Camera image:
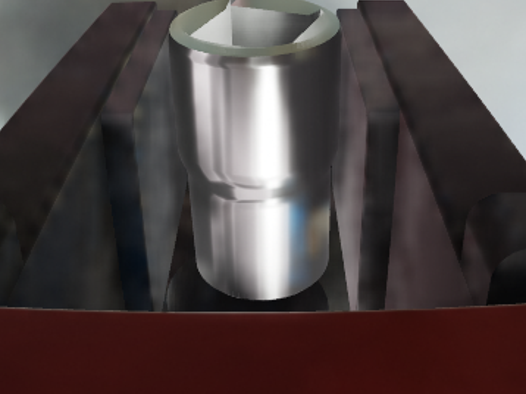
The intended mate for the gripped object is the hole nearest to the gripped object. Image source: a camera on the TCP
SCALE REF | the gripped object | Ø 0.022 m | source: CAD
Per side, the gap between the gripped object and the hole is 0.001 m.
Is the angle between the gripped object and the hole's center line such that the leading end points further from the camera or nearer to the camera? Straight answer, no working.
Nearer
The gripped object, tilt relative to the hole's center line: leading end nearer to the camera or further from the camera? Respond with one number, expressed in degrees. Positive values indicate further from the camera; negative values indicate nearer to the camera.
-3
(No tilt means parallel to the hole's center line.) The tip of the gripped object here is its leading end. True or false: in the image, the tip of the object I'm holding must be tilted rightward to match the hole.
False
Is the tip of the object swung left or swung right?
It's swung right.
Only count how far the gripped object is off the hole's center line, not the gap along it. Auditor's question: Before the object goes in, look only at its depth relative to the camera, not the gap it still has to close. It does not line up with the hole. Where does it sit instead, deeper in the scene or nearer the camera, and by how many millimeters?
Deeper in the scene, 6 mm
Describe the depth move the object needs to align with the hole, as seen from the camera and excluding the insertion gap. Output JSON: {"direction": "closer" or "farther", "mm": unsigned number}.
{"direction": "closer", "mm": 6}
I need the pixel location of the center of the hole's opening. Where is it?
(248, 300)
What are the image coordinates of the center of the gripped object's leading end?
(262, 260)
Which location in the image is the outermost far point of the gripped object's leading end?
(268, 221)
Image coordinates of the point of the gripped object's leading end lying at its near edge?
(255, 304)
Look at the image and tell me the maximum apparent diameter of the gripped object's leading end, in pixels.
131
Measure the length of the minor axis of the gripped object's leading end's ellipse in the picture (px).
82
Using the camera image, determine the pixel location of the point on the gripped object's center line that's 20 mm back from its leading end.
(258, 144)
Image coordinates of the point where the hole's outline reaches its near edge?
(239, 361)
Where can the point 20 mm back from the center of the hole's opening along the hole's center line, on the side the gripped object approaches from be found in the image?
(263, 192)
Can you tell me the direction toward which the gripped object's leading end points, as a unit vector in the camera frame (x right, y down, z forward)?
[0.01, 0.87, 0.49]
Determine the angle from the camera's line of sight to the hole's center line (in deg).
45
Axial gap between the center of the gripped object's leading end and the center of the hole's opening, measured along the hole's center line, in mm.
3 mm
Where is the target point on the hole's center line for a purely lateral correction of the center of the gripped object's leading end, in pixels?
(250, 284)
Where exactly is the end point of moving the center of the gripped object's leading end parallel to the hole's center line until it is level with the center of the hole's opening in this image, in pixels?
(260, 275)
